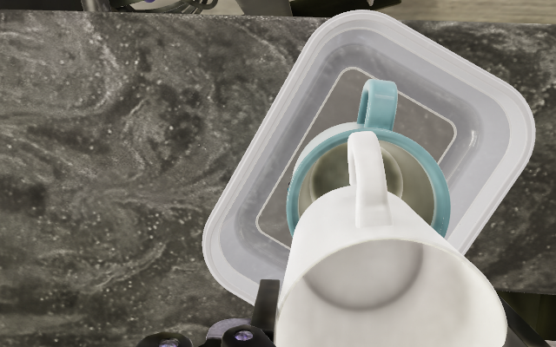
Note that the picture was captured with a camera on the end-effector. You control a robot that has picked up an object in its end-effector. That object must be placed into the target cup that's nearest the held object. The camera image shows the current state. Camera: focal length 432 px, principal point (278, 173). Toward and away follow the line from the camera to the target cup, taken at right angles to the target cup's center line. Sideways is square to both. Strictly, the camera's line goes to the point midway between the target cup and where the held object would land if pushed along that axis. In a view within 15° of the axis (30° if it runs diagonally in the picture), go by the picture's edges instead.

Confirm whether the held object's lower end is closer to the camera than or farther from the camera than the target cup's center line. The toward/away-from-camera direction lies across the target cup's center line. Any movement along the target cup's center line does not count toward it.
farther
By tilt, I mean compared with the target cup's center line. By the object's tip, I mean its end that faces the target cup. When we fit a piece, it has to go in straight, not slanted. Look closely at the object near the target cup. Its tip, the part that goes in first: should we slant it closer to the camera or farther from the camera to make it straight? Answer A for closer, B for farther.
B
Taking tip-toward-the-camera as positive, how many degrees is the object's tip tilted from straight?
4 degrees
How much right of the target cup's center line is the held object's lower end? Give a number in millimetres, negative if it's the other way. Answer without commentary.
-10.9
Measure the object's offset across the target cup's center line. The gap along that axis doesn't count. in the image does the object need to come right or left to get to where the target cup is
right
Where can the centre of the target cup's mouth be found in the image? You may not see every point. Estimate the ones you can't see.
(367, 209)
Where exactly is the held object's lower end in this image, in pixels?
(357, 248)
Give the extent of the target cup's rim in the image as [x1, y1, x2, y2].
[292, 135, 444, 280]
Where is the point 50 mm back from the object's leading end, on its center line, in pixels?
(372, 296)
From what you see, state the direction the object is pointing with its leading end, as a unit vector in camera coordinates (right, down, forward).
[0.07, -0.20, 0.98]
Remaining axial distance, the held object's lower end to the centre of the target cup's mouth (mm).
Can't tell exactly when looking along the axis: roughly 0 to 23 mm. A look from the side would help.
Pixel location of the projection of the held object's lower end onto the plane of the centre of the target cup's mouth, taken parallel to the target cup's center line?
(356, 245)
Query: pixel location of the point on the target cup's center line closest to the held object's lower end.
(368, 212)
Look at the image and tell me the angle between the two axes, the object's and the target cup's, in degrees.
4 deg
